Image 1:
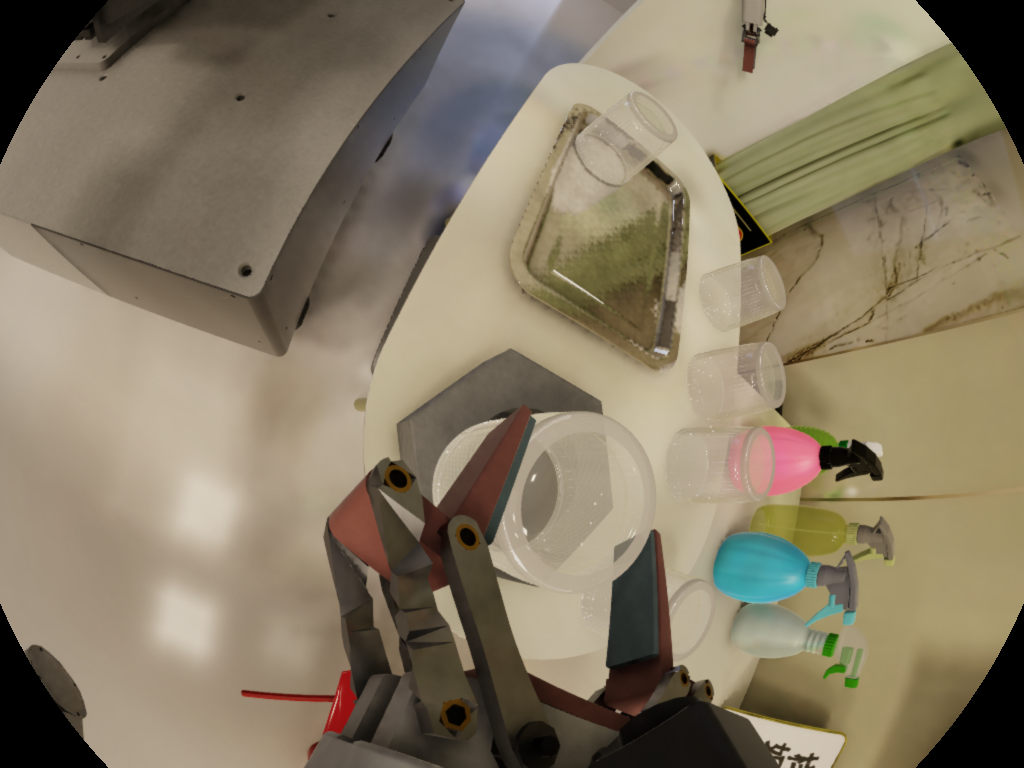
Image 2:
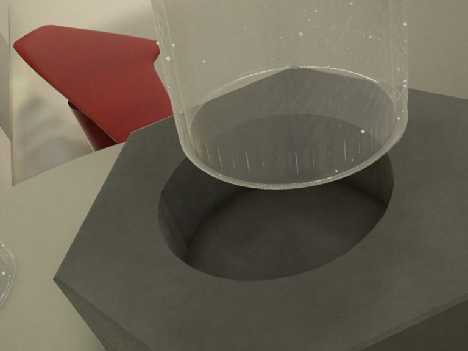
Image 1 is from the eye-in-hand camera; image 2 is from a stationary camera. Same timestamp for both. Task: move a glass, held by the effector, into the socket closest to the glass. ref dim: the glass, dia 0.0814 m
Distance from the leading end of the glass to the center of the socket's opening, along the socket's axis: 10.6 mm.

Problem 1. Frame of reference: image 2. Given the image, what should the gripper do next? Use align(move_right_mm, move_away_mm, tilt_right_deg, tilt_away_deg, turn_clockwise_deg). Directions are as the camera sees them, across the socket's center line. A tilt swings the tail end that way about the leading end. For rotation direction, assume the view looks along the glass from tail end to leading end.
align(-12.6, -20.7, -5, -2, 0)
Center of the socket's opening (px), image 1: [526, 472]
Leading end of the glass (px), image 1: [501, 490]
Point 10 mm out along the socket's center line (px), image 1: [534, 473]
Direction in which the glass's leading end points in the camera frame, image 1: [-0.37, 0.19, 0.91]
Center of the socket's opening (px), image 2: [269, 184]
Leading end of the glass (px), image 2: [289, 117]
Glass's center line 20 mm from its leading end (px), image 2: [284, 68]
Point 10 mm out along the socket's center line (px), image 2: [263, 162]
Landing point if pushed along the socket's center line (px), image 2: [295, 140]
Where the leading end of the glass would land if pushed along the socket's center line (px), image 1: [493, 488]

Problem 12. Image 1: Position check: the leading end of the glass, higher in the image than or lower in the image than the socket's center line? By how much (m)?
0.0131 m lower

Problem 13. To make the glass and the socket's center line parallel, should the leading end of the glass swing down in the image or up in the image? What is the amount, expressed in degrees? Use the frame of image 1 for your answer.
1.1° up

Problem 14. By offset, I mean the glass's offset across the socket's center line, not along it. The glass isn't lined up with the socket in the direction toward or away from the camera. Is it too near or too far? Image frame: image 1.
Too near

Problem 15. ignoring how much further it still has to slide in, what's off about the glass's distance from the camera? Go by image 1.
it's too close
